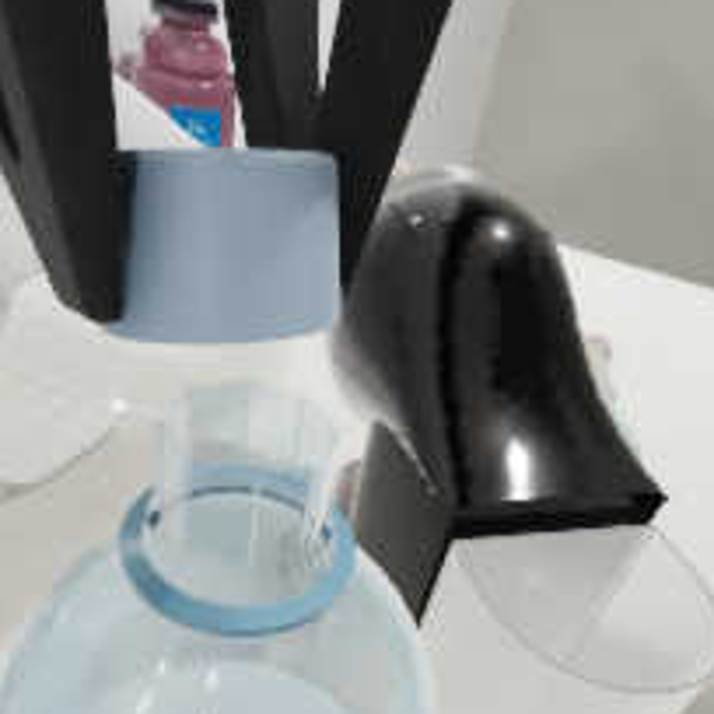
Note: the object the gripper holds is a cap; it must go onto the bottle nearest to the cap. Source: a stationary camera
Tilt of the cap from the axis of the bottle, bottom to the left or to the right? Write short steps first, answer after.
Bottom at (222, 320)
10 mm back along its center line: (215, 228)
If it were straight, that would be at (226, 234)
The difference has a component of 12.5 px to the left
At about 9.1 px/mm, that's 12.5 / 9.1 = 1.4 mm
Its back end leans asin(1.4 / 10) = 8° that way, so its bottom points to the right
So: right

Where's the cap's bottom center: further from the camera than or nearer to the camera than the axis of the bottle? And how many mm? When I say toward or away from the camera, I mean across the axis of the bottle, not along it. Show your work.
Bottom at (222, 320), bottle at (251, 425)
Gap along the axis ≈ 9.0 mm
Pushed straight on, it lands at (219, 385)
Its miss has a component of 36.8 px further from the camera
Scale that way ≈ 4.3 px/mm
Offset = 36.8 / 4.3 = 8.6 mm
So: 8.6 mm further

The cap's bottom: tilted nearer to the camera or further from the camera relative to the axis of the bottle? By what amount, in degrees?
15° nearer

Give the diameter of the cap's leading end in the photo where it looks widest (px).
241

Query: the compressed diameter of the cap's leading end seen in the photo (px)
43
